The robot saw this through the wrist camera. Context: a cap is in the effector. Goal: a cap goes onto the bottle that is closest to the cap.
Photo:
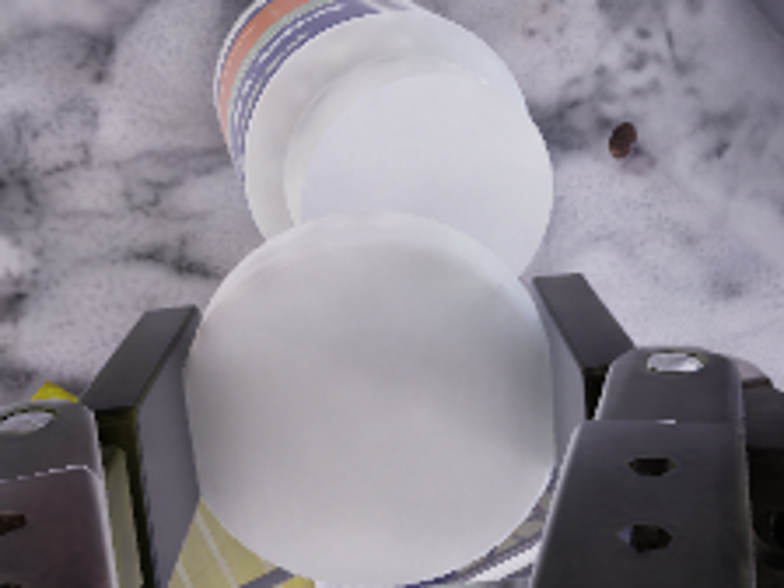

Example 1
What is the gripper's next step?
Tilt the cap's tail end 13 degrees right, pivoting on its leading end. Move the cap 15.7 mm right and 13.5 mm up in the image. Then slide it straight on.
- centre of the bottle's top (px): [430, 203]
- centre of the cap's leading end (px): [372, 381]
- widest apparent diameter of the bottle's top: 263 px
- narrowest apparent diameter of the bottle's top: 238 px
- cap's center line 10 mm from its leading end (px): [371, 420]
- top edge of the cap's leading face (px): [370, 209]
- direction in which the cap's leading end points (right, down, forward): [-0.02, -0.25, 0.97]
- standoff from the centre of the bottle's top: 29.4 mm
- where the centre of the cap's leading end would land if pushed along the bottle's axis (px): [332, 294]
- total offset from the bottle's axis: 20.7 mm
